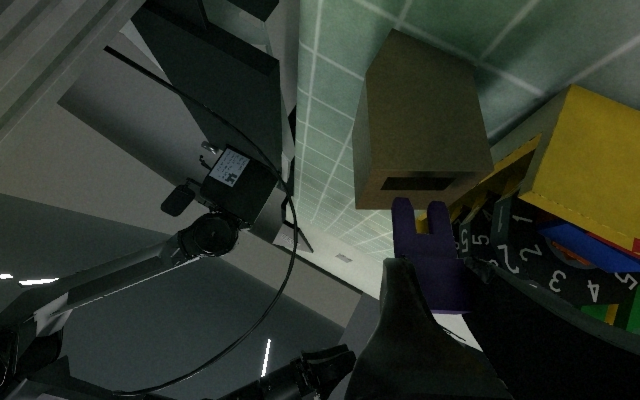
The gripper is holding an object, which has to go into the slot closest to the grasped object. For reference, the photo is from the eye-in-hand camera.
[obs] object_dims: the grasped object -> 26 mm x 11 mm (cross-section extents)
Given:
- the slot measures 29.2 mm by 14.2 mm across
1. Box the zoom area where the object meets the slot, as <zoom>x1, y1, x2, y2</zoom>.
<zoom>310, 130, 540, 360</zoom>
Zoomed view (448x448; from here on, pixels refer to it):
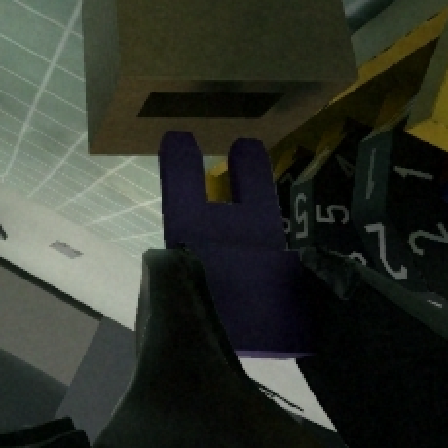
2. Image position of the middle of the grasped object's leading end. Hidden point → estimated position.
[212, 136]
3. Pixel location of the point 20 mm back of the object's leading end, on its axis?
[222, 220]
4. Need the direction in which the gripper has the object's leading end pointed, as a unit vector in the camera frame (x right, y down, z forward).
[0.03, -0.90, 0.44]
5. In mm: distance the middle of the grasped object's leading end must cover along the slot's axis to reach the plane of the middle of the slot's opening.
5.2 mm
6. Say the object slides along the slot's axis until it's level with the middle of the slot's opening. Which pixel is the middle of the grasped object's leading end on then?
[209, 115]
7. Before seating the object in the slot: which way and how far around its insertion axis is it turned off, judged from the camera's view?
clockwise 8°
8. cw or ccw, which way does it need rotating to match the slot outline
ccw
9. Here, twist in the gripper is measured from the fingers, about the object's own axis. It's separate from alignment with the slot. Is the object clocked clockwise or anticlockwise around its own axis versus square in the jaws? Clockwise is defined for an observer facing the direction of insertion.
clockwise
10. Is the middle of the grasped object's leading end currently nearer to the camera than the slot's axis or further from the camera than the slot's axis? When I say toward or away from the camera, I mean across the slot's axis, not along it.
further
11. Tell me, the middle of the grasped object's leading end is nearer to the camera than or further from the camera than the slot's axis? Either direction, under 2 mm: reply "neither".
further
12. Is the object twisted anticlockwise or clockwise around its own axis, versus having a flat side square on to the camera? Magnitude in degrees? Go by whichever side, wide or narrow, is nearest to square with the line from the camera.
clockwise, 29 deg
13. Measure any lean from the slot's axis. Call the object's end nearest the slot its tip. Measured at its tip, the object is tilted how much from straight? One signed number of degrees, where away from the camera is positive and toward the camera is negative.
+6°
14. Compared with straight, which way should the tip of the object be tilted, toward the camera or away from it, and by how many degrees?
Toward the camera, 6°
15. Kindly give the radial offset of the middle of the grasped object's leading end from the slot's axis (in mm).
6.4 mm
